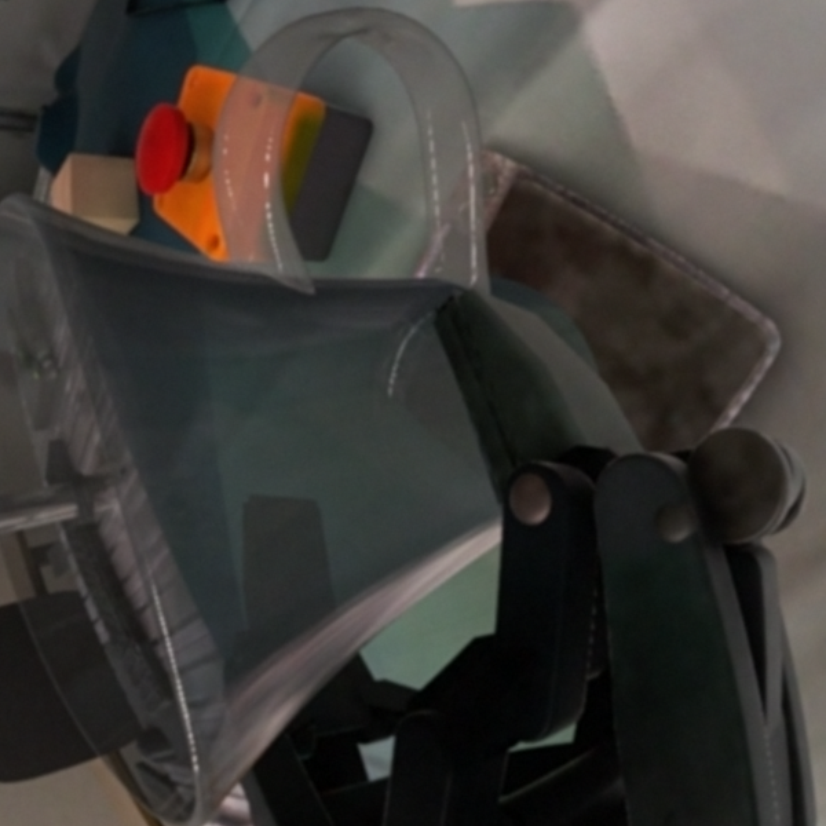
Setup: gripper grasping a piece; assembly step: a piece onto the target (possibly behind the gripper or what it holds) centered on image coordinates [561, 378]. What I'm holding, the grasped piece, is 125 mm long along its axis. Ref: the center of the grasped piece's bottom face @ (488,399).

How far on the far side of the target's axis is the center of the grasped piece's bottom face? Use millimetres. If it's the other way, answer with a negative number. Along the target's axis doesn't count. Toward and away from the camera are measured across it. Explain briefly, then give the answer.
Leading end at (488,399), target at (561,378)
Gap along the axis ≈ 28.7 mm
Pushed straight on, it lands at (530,386)
Its miss has a component of 31.8 px away from the camera
Scale that way ≈ 2.7 px/mm
Offset = 31.8 / 2.7 = 11.8 mm
Answer: 11.8
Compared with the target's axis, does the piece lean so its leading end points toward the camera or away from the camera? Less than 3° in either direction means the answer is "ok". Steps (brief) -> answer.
Leading end at (488,399)
50 mm back along its center line: (377,434)
If it were straight, that would be at (373,432)
The difference has a component of 2.9 px toward the camera
At about 3.28 px/mm, that's 2.9 / 3.28 = 0.9 mm
Its rear end leans asin(0.9 / 50) = 1° that way, so its leading end points away from the camera
Answer: ok
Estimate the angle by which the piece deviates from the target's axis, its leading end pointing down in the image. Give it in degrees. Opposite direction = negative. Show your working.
Leading end at (488,399)
50 mm back along its center line: (377,434)
If it were straight, that would be at (373,432)
The difference has a component of 3.0 px down in the image
At about 4.53 px/mm, that's 3.0 / 4.53 = 0.7 mm
Its rear end leans asin(0.7 / 50) = 1° that way, so its leading end points up in the image
Answer: -1
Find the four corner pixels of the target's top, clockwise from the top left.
(514,171), (779,340), (589,581), (397,404)
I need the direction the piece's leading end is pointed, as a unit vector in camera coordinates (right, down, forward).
[0.65, -0.10, 0.76]
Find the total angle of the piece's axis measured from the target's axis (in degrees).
1°
